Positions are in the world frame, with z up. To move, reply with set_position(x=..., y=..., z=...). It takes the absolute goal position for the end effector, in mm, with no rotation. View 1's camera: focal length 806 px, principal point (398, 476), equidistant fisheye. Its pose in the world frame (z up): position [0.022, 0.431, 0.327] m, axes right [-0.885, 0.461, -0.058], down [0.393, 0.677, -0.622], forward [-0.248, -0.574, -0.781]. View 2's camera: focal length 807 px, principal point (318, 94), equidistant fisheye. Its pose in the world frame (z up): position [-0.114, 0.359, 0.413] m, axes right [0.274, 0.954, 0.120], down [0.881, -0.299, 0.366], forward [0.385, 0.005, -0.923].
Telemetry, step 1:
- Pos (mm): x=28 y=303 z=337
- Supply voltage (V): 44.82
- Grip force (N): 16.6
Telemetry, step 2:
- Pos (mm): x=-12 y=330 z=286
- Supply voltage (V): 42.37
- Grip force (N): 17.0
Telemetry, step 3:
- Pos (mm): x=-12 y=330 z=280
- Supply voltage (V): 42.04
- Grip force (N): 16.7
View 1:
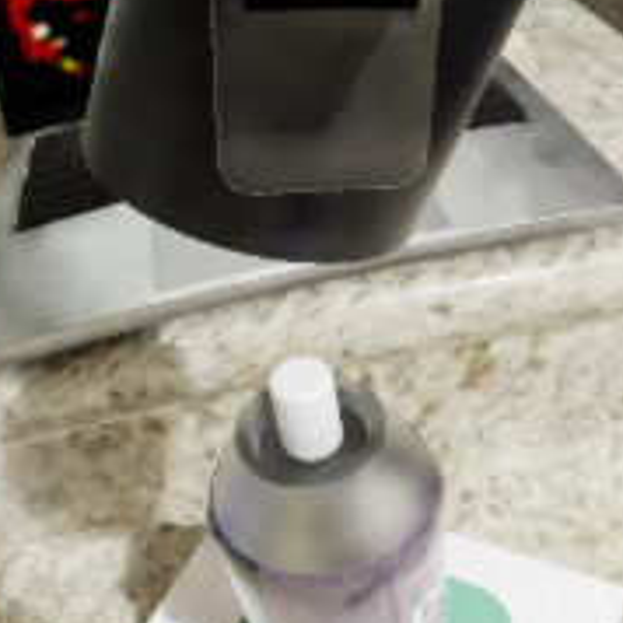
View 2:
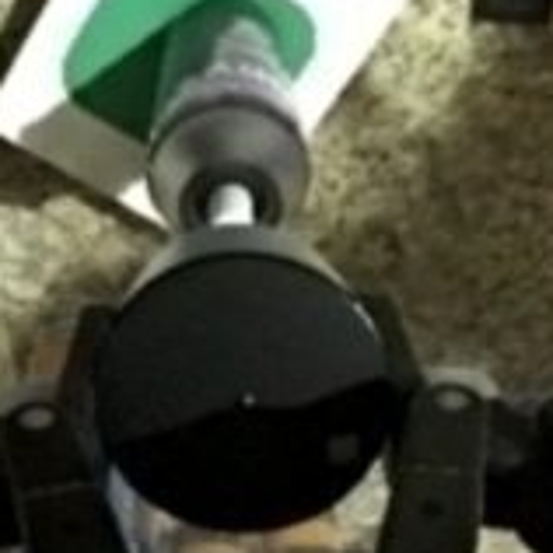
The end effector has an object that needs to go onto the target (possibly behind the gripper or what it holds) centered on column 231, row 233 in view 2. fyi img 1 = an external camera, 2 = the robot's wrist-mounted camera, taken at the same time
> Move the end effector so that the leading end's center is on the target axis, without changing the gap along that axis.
set_position(x=-12, y=330, z=280)
